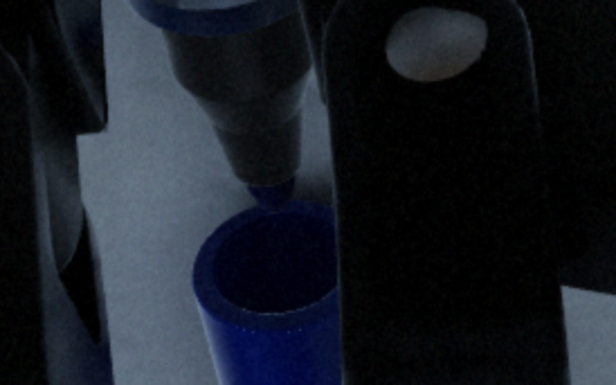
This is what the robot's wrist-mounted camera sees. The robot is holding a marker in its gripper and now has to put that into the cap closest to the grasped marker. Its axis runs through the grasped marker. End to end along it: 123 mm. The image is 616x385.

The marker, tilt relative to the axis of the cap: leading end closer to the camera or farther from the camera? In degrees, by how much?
5° farther
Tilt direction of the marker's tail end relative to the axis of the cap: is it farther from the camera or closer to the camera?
Closer
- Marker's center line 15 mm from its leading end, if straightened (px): x=250, y=88
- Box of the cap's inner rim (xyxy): [211, 212, 349, 314]
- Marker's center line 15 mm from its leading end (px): x=253, y=97
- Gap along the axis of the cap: 9.2 mm
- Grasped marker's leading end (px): x=276, y=209
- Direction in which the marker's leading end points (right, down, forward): [0.15, 0.70, 0.70]
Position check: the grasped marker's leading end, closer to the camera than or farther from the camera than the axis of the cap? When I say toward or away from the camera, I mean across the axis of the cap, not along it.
Closer
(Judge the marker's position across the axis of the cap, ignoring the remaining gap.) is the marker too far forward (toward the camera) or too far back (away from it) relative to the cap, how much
too far forward, 2.4 mm
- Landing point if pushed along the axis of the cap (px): x=291, y=277
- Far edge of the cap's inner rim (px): x=270, y=214
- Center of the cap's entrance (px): x=280, y=261
